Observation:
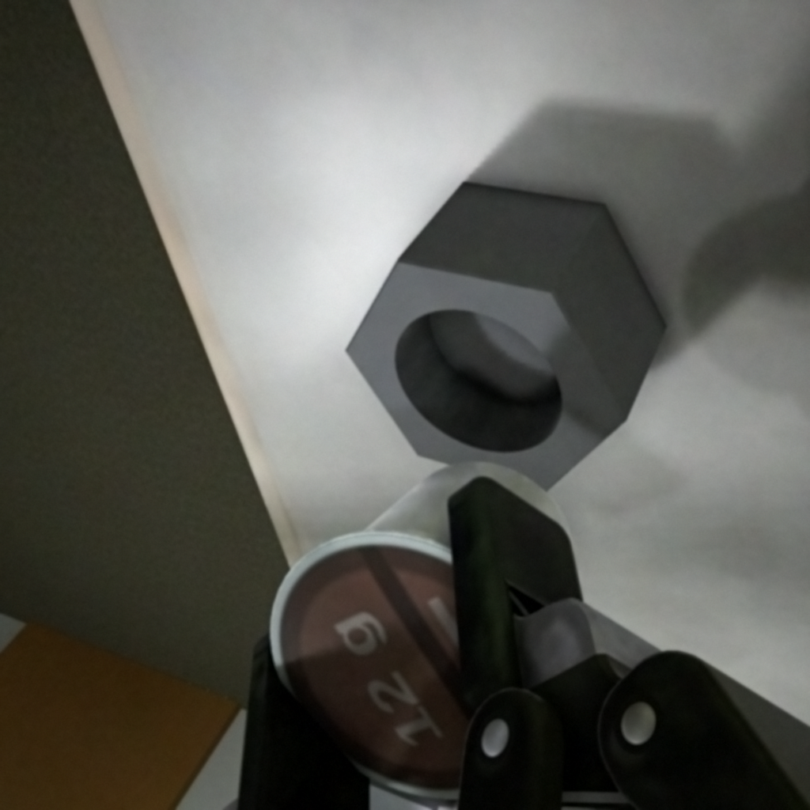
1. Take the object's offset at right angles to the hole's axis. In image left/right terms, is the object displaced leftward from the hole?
No
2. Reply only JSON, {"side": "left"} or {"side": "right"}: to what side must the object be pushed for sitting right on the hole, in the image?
{"side": "left"}
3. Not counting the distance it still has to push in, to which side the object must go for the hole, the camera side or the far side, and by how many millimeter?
To the camera side, 8 mm.
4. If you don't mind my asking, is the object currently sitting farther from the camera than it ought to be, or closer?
farther
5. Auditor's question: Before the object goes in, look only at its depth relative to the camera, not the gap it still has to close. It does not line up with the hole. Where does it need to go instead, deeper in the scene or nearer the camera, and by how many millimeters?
Nearer the camera, 8 mm
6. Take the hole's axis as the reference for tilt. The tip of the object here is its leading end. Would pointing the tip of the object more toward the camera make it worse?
No
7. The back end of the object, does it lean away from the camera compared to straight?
No
